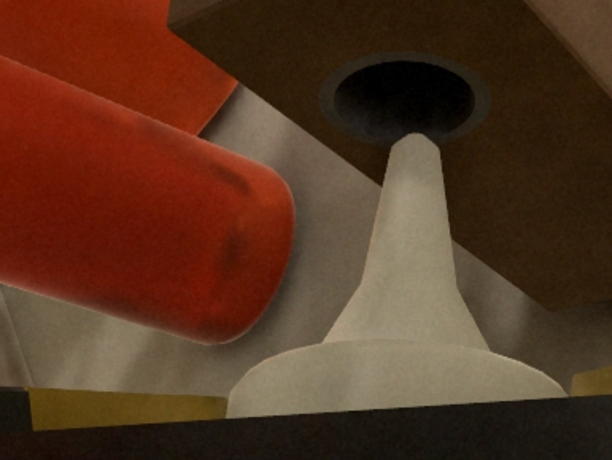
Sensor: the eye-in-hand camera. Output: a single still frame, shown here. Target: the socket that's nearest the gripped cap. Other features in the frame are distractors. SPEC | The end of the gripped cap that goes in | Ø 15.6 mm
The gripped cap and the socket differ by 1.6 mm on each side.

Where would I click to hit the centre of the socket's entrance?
[404, 102]
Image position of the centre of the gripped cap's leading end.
[415, 139]
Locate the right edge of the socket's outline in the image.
[475, 103]
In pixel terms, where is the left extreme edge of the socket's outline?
[333, 102]
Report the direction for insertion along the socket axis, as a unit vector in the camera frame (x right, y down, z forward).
[0.02, -0.84, 0.54]
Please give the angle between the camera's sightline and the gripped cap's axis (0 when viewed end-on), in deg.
57
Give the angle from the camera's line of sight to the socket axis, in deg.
56
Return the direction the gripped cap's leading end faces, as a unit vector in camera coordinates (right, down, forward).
[0.05, -0.83, 0.55]
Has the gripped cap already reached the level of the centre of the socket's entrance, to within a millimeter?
no
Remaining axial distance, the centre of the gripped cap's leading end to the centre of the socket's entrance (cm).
0.35 cm
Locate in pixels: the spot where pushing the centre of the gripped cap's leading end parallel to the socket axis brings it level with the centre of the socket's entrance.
[415, 117]
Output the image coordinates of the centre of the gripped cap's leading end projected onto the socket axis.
[404, 124]
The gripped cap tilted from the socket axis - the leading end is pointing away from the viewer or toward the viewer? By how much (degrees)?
1° away
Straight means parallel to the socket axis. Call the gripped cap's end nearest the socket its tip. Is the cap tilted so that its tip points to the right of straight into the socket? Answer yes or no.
yes
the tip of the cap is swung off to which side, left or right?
right
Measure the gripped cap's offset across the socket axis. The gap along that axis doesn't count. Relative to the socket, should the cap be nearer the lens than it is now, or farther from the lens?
Nearer
